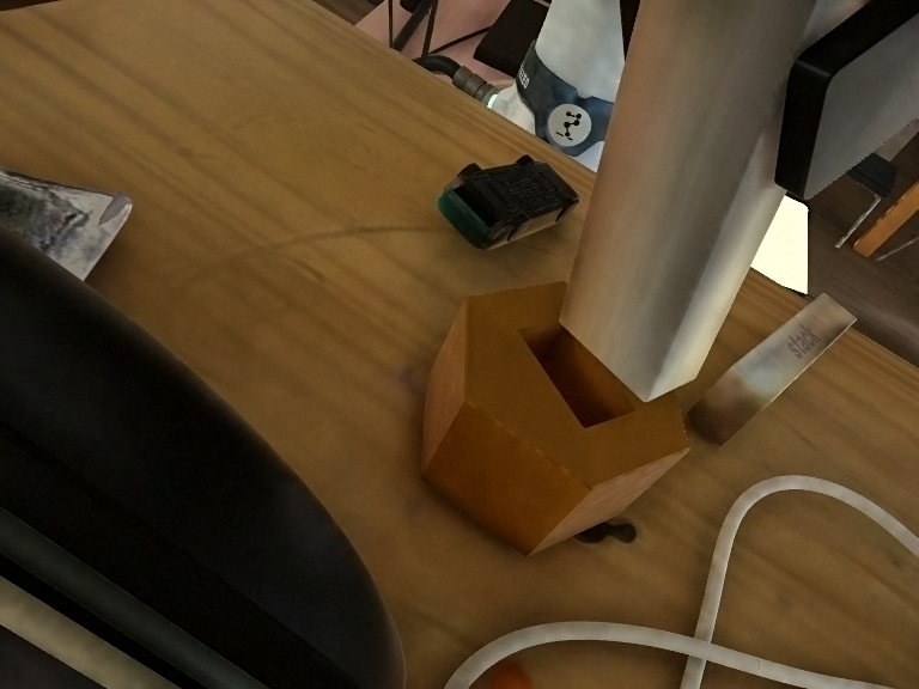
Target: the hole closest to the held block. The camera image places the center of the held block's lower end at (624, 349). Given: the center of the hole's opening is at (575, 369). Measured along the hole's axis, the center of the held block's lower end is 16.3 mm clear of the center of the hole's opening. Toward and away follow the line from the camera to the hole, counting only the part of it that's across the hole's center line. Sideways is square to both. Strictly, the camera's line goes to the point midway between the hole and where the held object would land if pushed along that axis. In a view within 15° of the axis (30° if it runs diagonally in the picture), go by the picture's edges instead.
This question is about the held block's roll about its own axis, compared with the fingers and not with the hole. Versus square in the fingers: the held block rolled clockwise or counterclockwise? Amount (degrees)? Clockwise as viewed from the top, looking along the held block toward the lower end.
1° counterclockwise
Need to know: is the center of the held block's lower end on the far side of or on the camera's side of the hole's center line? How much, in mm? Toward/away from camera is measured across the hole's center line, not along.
4.8 mm to the camera's side
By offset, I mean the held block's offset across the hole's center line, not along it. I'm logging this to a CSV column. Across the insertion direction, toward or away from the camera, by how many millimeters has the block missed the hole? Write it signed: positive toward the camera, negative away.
4.8
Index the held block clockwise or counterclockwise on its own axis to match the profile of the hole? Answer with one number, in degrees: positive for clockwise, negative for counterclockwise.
2
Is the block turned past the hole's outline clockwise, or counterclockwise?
counterclockwise
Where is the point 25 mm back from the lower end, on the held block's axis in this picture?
(661, 246)
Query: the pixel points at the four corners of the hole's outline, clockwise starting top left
(516, 329), (568, 318), (636, 410), (584, 428)
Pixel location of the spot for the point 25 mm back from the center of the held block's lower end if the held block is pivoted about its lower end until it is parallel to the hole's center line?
(695, 260)
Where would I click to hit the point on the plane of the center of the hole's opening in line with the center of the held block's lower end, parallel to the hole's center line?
(587, 395)
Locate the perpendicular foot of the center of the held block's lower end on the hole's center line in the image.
(610, 322)
